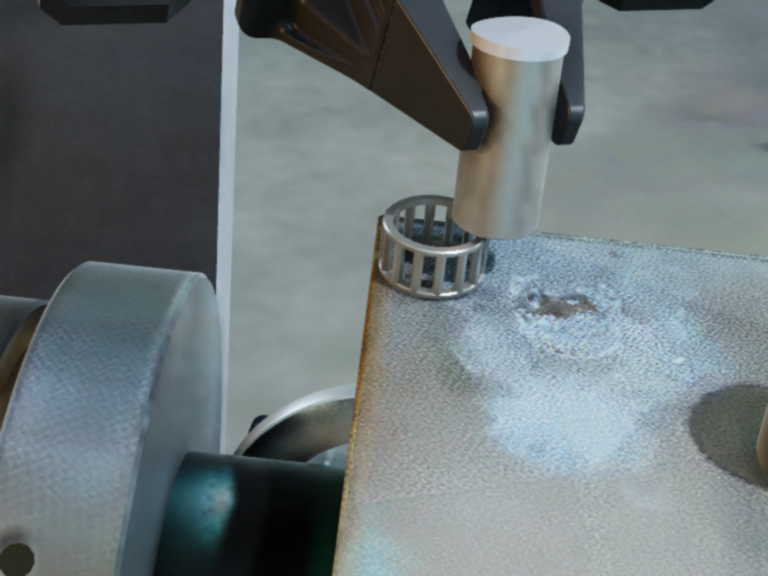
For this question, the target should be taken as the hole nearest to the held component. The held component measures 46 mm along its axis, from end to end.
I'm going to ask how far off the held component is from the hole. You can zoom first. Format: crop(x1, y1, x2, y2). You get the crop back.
crop(280, 0, 660, 380)
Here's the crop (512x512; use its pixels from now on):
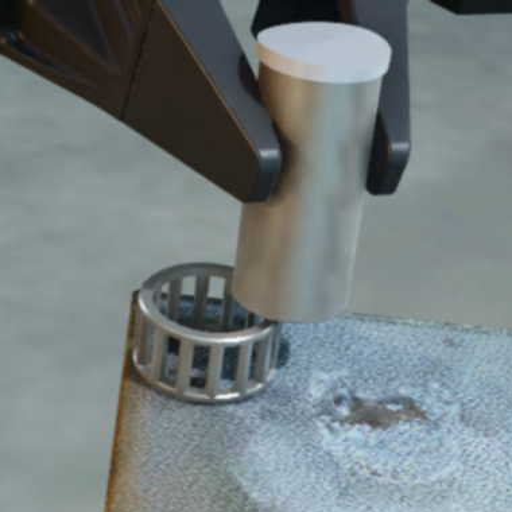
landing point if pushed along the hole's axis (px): (288, 304)
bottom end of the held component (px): (289, 298)

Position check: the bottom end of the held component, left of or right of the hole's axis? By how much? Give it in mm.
right, 13.0 mm

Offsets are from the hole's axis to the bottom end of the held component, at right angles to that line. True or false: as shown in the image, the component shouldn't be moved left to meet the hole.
False

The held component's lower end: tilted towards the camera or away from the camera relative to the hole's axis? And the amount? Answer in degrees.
towards, 6.1°

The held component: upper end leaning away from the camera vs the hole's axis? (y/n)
yes
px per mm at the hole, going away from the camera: 3.1
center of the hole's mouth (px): (211, 300)

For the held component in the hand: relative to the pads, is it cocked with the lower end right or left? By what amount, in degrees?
right, 0.2°
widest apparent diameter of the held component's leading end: 116 px
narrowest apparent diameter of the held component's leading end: 50 px
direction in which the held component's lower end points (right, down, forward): [-0.09, 0.87, 0.48]

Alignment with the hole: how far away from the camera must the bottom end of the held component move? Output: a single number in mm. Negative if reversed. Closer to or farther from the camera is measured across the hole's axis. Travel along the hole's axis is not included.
-1.7

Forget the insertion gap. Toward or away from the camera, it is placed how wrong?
Too far away from the camera
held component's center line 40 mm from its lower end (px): (319, 76)
